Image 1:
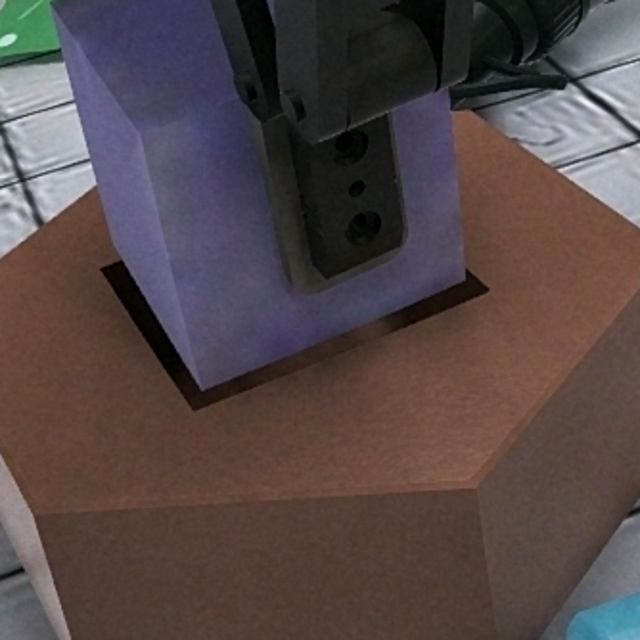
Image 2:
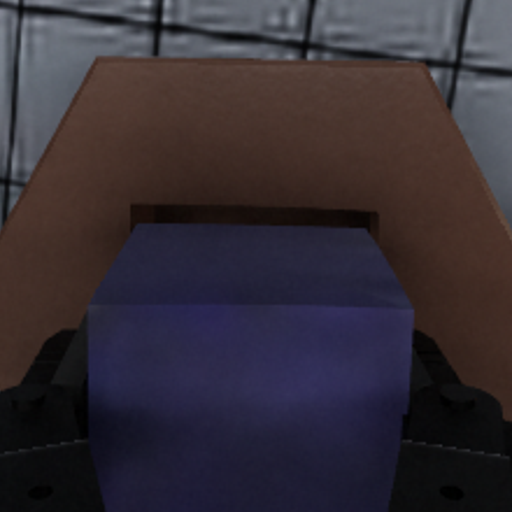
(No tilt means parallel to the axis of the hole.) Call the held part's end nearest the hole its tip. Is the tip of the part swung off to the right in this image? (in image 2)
No.

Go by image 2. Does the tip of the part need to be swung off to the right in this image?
Yes.

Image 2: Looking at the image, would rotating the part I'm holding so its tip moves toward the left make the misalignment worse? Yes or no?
Yes
